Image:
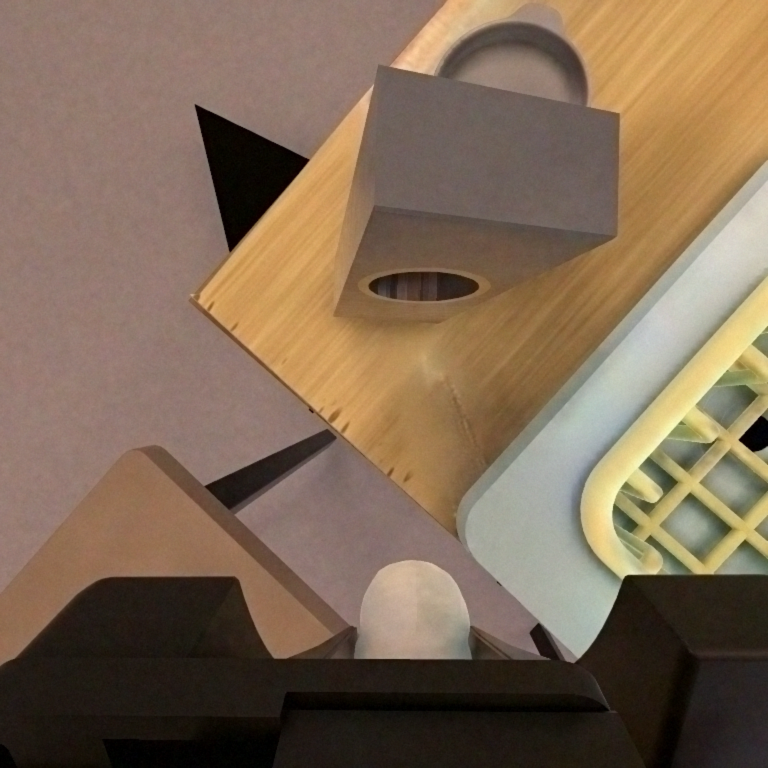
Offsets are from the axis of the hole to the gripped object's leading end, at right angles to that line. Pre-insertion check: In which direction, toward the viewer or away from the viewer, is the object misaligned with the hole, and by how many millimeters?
Toward the viewer, 3 mm
